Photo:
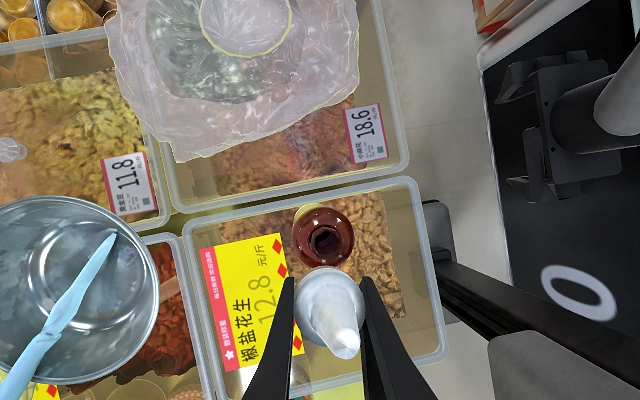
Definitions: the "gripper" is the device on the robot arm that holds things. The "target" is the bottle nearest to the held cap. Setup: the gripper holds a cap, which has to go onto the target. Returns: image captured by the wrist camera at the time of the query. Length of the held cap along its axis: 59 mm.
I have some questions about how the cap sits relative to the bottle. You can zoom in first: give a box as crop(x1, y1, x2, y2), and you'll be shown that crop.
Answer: crop(210, 100, 510, 400)
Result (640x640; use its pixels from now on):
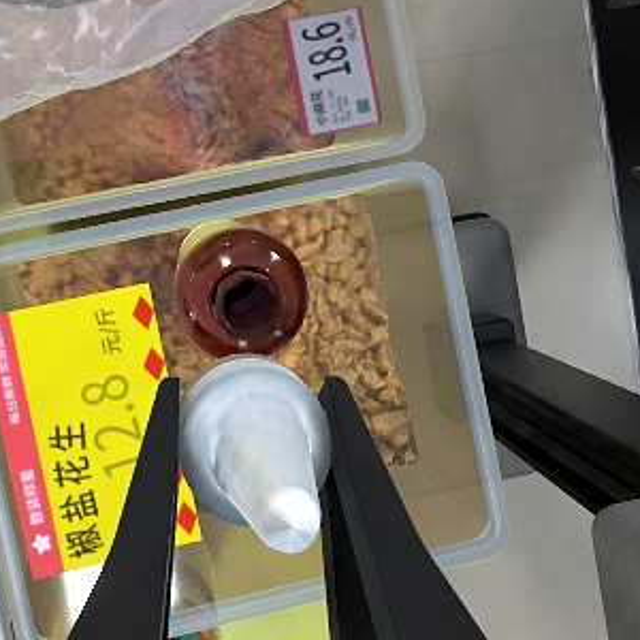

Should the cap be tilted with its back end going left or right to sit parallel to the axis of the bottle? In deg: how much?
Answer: Left, 1 deg

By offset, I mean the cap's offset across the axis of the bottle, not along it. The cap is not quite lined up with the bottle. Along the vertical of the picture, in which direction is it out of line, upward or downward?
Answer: Downward

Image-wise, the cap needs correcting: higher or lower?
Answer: Higher

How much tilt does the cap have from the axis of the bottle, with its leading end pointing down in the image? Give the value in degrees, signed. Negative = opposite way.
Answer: +7

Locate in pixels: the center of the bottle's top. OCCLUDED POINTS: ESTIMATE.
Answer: [250, 309]

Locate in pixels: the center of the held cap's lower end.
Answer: [245, 423]

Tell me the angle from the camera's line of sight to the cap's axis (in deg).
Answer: 13 deg

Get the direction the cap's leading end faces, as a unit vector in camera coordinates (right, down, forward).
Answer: [-0.08, 0.10, 0.99]

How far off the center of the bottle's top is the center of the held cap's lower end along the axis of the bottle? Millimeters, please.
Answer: Can't tell exactly when looking along the axis: probably 78 to 101 mm. A look from the side would help.

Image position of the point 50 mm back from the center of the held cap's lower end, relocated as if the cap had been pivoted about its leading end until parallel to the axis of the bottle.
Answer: [278, 549]

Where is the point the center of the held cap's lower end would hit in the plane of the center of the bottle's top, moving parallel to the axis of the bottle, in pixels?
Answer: [223, 338]

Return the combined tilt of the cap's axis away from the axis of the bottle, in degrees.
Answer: 7 deg
